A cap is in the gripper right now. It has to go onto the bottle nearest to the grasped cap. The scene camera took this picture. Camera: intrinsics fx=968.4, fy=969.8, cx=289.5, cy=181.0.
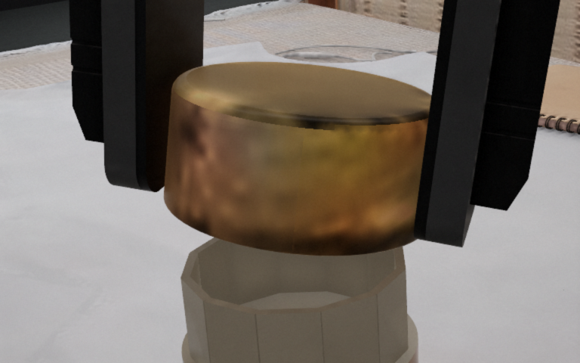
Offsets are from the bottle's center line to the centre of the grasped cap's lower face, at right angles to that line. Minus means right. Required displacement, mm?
1.1 mm
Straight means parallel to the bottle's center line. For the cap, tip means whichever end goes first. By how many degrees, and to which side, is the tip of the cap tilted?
10° to the left
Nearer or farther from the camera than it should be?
farther
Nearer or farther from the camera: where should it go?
nearer
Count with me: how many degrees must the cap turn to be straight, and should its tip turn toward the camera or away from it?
3 degrees, away from the camera.
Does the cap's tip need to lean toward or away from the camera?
It needs to lean away from the camera.
